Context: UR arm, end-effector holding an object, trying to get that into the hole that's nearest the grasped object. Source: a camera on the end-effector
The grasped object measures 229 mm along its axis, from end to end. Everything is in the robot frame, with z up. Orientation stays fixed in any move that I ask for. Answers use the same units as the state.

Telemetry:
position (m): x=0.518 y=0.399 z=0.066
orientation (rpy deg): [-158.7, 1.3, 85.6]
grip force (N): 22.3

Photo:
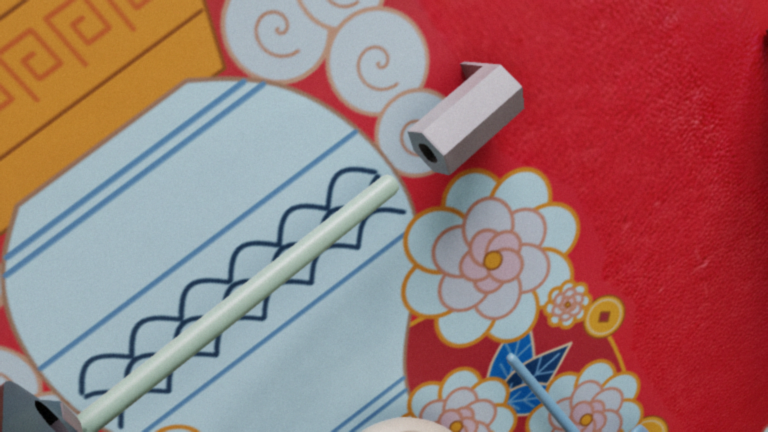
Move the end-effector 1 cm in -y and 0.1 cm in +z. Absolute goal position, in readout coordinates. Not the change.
x=0.518 y=0.389 z=0.067
